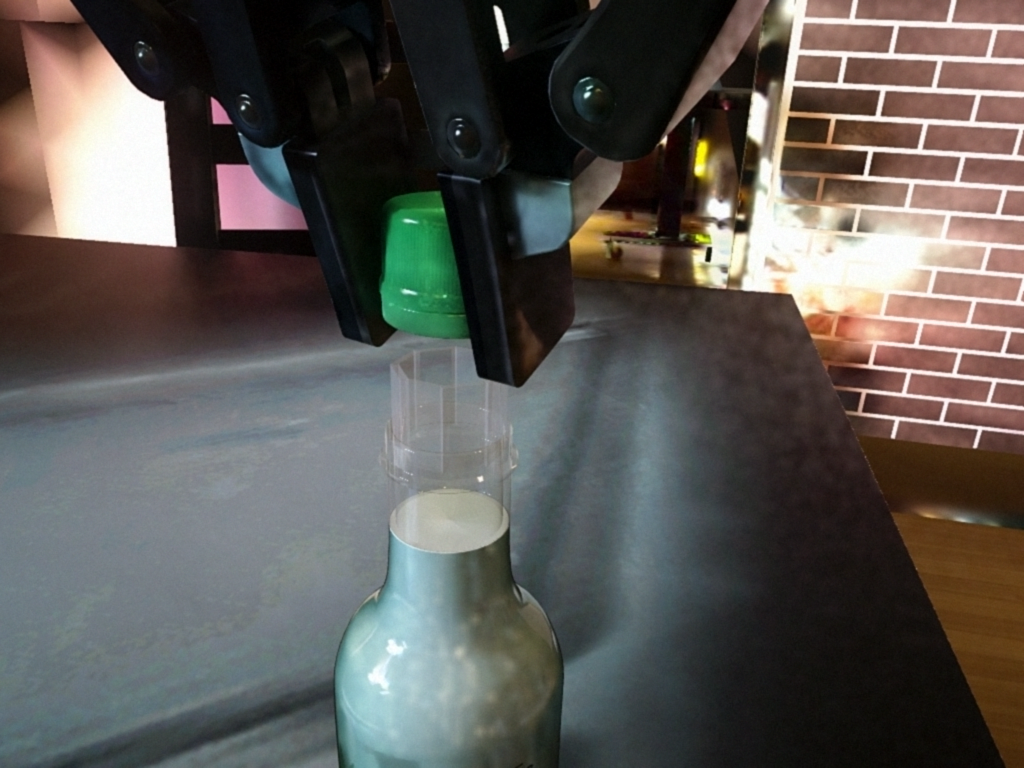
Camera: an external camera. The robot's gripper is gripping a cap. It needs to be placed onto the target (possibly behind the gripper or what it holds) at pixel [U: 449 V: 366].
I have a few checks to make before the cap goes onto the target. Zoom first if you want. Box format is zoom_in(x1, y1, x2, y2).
zoom_in(360, 220, 580, 440)
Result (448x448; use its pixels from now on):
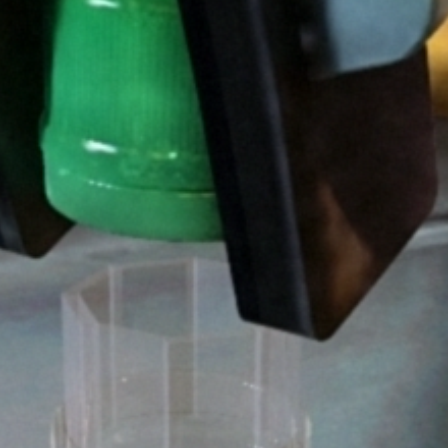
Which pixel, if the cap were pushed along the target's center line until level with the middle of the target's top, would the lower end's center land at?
x=194, y=290
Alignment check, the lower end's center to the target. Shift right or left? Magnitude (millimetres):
left, 1 mm
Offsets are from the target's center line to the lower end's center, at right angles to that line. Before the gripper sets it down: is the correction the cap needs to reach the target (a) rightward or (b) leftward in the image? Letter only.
b
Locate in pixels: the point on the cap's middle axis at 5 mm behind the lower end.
x=195, y=139
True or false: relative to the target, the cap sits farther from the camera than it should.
True
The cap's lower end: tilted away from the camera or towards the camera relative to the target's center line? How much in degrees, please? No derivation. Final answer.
0°
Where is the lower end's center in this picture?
x=194, y=195
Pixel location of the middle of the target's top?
x=181, y=297
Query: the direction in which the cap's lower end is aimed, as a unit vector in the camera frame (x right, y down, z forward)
[-0.04, 0.92, 0.38]
